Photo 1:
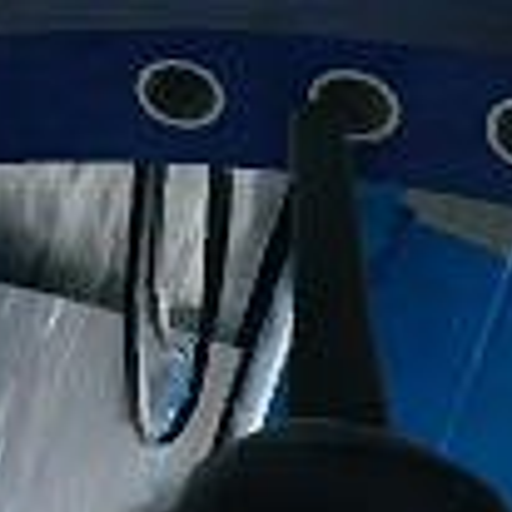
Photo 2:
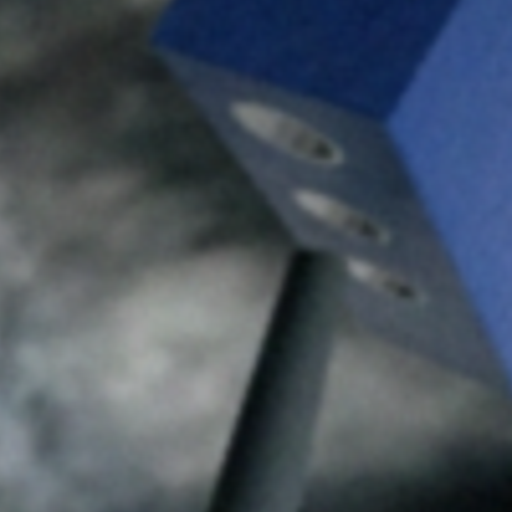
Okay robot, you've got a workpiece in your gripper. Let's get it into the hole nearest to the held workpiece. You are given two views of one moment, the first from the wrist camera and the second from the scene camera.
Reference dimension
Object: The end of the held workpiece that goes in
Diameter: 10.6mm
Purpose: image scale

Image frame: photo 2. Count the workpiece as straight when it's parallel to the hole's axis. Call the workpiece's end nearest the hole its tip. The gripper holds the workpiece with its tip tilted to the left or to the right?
The tip is tilted to the left.

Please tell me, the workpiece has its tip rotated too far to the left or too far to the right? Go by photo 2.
Too far to the left.

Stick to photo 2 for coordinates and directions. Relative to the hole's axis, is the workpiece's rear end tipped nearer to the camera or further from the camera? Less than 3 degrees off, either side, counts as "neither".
Nearer

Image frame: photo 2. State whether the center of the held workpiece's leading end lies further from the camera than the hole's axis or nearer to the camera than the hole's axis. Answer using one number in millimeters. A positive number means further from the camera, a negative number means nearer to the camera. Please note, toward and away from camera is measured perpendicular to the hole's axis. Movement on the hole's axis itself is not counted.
+4.2

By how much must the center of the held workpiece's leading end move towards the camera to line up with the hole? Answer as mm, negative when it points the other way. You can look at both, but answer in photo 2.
+4.2

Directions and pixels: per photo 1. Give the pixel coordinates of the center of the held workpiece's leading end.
[317, 114]

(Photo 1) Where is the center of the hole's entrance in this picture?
[353, 106]

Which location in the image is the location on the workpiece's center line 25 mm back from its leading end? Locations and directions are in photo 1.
[327, 234]

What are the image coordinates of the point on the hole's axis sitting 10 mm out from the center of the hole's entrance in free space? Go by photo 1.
[341, 133]

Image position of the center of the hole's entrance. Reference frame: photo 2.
[339, 216]

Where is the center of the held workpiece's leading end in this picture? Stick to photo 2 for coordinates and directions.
[319, 263]

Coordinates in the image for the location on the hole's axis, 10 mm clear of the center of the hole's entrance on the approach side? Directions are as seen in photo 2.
[299, 284]

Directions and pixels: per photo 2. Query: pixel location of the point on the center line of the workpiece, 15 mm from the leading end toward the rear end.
[292, 365]

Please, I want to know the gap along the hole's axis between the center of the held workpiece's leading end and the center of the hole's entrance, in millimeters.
5.6

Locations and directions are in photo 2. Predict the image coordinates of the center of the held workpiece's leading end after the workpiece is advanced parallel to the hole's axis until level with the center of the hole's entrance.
[342, 226]

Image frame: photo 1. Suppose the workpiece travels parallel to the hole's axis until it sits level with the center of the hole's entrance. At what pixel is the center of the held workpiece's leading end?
[323, 99]
